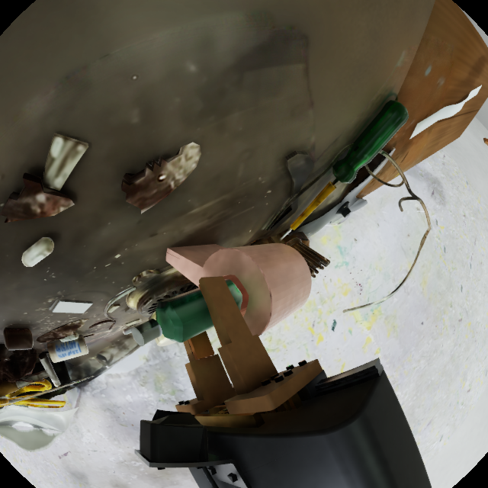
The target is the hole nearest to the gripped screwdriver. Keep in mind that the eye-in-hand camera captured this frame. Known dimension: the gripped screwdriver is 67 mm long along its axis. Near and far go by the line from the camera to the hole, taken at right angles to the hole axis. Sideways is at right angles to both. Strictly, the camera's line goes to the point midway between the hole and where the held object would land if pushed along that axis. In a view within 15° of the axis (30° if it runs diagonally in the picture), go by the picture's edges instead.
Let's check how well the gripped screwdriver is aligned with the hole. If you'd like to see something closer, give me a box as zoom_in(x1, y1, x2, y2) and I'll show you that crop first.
zoom_in(110, 190, 300, 380)
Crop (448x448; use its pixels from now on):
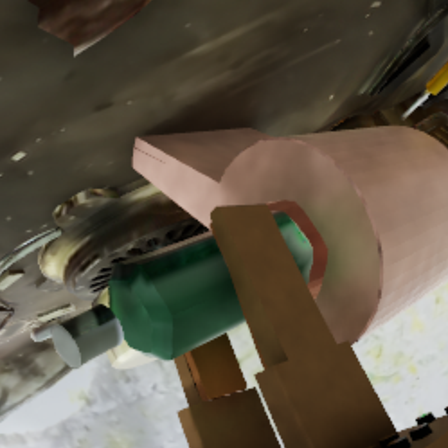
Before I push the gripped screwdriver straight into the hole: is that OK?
No. Swing the gripped screwdriver's back end 4° up in the image, pivoting on its leading end. Move the gripped screwdriver 3 mm away from the camera. Then push it straight in.
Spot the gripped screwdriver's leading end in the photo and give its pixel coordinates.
(285, 249)
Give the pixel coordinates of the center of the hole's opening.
(284, 252)
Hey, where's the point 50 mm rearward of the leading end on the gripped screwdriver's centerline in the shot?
(129, 317)
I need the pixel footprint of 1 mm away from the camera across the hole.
2.6
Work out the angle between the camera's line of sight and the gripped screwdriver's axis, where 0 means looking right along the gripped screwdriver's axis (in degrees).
45°
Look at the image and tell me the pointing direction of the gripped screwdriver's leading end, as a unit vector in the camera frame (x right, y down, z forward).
[0.60, -0.13, 0.79]
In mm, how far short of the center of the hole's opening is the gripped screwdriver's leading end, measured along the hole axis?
2 mm
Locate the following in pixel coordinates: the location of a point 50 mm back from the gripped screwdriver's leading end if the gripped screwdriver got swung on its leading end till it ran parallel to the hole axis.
(122, 300)
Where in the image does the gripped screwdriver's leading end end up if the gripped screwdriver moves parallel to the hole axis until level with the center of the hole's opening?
(289, 247)
